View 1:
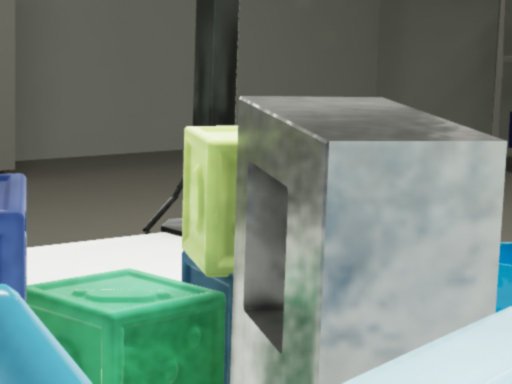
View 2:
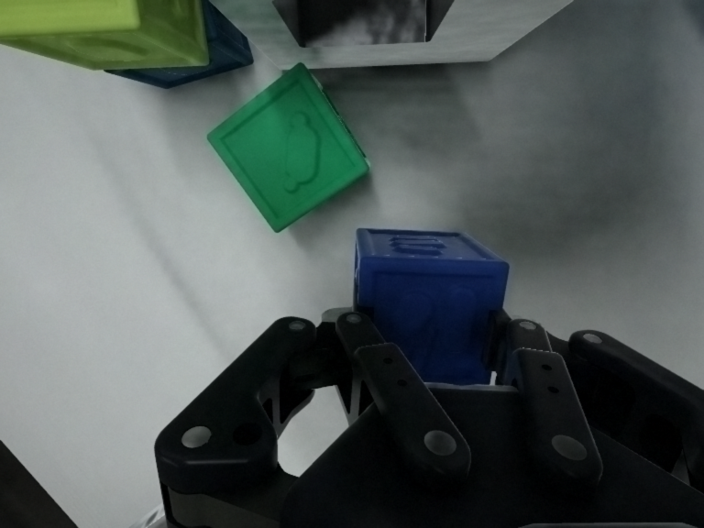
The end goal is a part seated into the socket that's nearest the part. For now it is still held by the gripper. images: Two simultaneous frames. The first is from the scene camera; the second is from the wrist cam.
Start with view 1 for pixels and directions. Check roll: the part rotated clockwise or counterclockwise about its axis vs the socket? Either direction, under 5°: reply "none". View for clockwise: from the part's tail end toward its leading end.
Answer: none
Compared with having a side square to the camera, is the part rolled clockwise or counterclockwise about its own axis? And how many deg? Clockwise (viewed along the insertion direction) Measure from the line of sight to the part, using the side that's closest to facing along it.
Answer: clockwise, 17°
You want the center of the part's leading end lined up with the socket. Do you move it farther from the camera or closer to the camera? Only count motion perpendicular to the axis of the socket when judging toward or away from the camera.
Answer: farther
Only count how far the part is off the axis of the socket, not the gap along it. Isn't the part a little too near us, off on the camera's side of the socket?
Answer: Yes
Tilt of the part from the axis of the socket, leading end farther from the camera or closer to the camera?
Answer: closer
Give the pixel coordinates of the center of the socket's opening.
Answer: [264, 252]
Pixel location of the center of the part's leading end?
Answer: [26, 276]
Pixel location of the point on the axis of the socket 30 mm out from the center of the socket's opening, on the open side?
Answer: [176, 254]
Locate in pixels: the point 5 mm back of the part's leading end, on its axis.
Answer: [9, 276]
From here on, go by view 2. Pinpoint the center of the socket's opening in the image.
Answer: [364, 24]
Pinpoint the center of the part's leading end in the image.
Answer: [422, 242]
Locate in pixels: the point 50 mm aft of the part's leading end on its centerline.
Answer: [411, 349]
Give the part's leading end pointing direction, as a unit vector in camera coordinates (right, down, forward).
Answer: [0.05, -0.96, -0.29]
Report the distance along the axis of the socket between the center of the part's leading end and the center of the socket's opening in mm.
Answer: 80.7 mm
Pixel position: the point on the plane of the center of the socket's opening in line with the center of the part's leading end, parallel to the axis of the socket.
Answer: [426, 22]
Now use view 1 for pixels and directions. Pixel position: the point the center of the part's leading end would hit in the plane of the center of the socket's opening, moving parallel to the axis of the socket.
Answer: [280, 270]
